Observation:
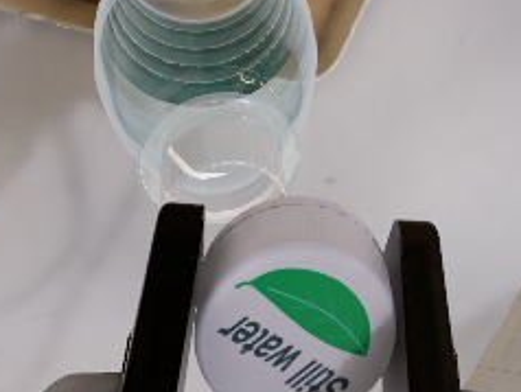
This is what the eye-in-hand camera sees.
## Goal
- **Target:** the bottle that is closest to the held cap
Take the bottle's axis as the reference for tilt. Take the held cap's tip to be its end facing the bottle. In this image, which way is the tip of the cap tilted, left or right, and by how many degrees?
Right, 6 degrees
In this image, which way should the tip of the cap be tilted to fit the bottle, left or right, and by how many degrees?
Left, 6 degrees
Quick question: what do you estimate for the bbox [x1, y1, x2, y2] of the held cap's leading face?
[199, 195, 386, 365]
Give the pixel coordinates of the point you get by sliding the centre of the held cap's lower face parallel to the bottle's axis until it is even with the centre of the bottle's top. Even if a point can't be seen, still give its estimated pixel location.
(279, 212)
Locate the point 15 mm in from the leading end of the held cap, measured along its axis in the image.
(296, 337)
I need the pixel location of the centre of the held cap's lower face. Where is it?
(294, 282)
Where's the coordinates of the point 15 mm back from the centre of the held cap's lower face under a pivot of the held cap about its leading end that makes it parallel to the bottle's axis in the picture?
(309, 352)
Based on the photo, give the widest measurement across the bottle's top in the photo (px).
133 px
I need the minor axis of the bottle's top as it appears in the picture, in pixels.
104 px
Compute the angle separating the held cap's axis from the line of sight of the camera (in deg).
32°
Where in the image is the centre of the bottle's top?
(226, 213)
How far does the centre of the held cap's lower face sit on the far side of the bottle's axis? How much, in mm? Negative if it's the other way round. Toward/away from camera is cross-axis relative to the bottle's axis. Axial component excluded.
+2.4
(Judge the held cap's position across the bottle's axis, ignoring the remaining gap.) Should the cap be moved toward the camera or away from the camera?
toward the camera
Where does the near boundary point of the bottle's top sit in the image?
(216, 159)
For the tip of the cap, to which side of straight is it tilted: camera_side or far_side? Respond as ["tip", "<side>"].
["tip", "far_side"]
